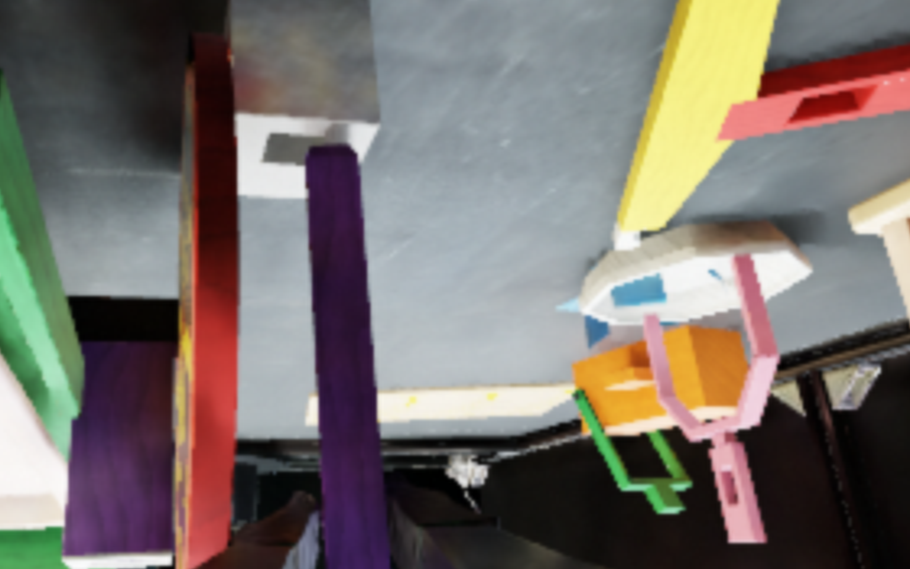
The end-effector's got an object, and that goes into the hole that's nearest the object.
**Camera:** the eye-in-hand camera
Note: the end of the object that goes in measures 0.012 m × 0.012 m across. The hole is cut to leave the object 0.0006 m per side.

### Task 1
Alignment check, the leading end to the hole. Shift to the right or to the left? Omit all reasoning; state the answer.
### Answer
left

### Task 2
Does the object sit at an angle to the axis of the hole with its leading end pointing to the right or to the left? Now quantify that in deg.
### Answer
0°

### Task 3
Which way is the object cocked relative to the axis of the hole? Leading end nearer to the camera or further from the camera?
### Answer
nearer

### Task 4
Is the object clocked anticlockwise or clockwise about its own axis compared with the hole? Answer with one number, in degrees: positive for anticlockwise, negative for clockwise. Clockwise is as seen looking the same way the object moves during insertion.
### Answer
14

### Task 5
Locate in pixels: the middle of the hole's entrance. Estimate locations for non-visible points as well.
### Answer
(292, 150)

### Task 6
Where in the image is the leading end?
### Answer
(330, 154)

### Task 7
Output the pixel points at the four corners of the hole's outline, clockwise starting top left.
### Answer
(268, 132), (326, 136), (314, 166), (260, 163)

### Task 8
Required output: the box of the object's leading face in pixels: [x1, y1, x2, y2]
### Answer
[307, 141, 353, 166]

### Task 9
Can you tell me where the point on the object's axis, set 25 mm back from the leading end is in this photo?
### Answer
(337, 255)

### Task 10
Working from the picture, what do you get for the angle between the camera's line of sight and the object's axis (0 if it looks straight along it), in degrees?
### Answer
61

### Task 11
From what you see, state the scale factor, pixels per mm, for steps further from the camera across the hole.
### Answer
2.3

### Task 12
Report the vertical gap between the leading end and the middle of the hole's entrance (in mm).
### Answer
3.0

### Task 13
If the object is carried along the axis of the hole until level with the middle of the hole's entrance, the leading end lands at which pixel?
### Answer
(329, 142)

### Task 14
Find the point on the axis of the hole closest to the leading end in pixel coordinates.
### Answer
(293, 161)
